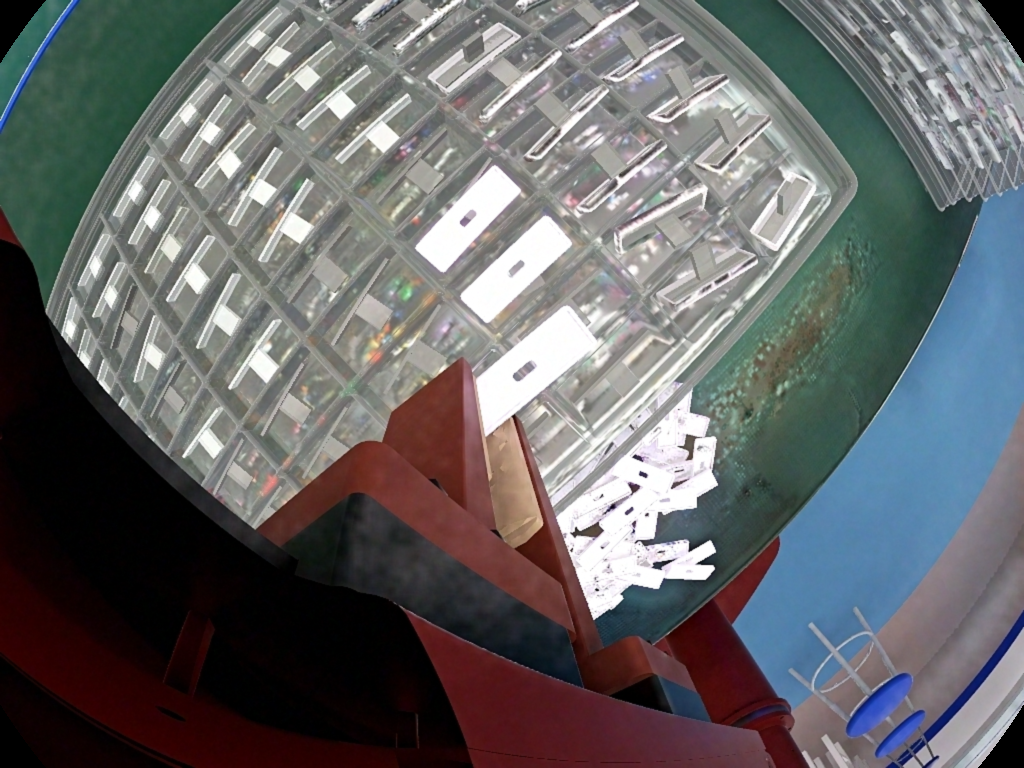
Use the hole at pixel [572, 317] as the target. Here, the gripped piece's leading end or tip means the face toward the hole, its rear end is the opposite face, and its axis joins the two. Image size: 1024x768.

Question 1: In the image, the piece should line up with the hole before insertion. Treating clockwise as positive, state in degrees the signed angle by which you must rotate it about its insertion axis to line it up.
-5°

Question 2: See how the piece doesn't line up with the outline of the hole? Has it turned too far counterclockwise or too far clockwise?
clockwise

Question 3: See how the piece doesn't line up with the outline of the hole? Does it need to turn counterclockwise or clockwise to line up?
counterclockwise

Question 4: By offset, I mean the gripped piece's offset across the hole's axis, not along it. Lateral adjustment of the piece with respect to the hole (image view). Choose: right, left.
Right

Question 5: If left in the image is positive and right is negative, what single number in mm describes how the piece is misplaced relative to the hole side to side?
+14.9 mm

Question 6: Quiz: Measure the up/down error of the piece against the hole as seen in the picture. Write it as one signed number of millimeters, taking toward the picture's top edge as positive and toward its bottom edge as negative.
-13.2 mm
